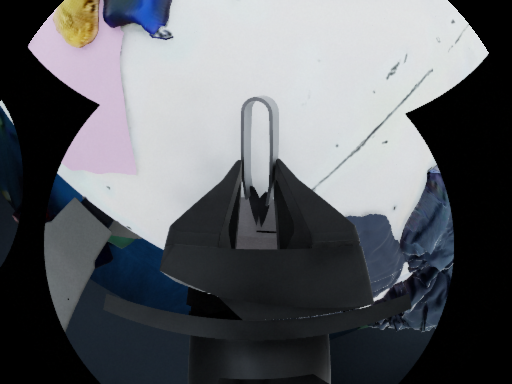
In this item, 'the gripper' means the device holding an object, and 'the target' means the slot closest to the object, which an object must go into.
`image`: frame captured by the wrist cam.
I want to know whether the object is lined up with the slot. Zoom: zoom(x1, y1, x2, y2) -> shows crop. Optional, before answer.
zoom(220, 150, 320, 250)
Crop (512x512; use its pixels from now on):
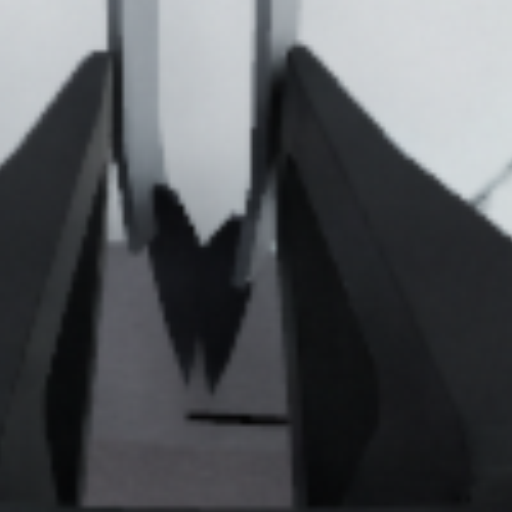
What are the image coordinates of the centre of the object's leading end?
(198, 394)
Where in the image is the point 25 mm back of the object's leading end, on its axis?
(201, 283)
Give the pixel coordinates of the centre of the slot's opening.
(240, 419)
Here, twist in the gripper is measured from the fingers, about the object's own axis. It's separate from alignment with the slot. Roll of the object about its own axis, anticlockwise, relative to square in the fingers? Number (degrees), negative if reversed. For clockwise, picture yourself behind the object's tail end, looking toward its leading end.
-33
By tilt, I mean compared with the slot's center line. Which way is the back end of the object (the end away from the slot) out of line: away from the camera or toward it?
Toward it
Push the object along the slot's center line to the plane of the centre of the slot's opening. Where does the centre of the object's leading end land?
(198, 419)
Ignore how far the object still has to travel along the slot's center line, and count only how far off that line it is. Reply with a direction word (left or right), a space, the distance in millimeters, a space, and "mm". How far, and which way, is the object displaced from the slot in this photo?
left 7.3 mm
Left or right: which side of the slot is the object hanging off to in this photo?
left
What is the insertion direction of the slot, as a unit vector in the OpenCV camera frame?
[-0.01, 0.84, 0.55]
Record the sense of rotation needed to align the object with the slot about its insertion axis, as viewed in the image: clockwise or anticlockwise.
anticlockwise
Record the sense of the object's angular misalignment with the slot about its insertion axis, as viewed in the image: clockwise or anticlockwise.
clockwise
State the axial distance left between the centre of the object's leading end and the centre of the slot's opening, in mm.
6.0
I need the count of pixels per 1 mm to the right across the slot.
5.7
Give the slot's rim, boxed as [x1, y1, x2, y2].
[186, 412, 294, 426]
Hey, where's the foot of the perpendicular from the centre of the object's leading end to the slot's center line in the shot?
(241, 394)
